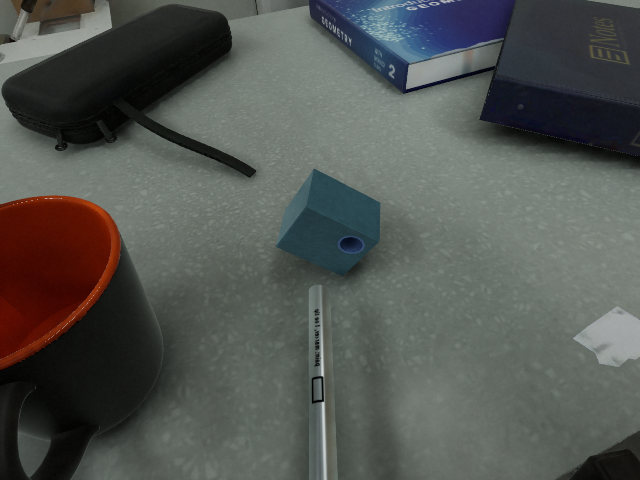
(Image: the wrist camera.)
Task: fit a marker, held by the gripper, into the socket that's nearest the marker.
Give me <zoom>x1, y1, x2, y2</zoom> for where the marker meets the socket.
<zoom>250, 190, 450, 390</zoom>
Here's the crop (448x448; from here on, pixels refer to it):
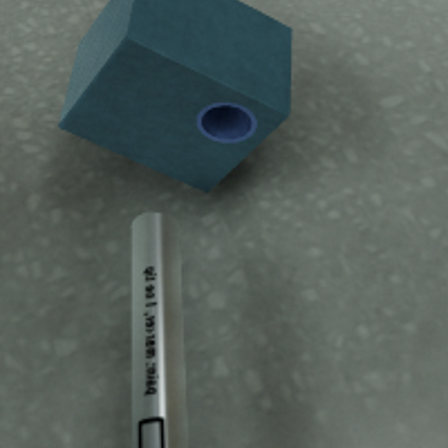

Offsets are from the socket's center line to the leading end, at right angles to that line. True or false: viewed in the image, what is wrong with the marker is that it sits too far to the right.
False

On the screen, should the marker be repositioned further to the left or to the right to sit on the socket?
It should be repositioned further to the right.

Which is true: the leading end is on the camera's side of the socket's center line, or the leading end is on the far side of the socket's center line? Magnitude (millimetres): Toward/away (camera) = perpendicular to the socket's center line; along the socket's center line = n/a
0.4 mm to the camera's side

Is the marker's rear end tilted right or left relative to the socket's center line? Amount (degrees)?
8 degrees right

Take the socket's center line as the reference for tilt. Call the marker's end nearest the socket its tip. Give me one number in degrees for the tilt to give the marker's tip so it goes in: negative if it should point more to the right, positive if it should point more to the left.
-8°
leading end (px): (155, 222)
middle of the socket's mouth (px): (226, 123)
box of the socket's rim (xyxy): [201, 105, 251, 139]
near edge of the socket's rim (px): (229, 106)
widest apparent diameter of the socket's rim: 51 px
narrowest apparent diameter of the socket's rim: 34 px
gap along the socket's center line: 33.0 mm
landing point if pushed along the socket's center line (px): (170, 115)
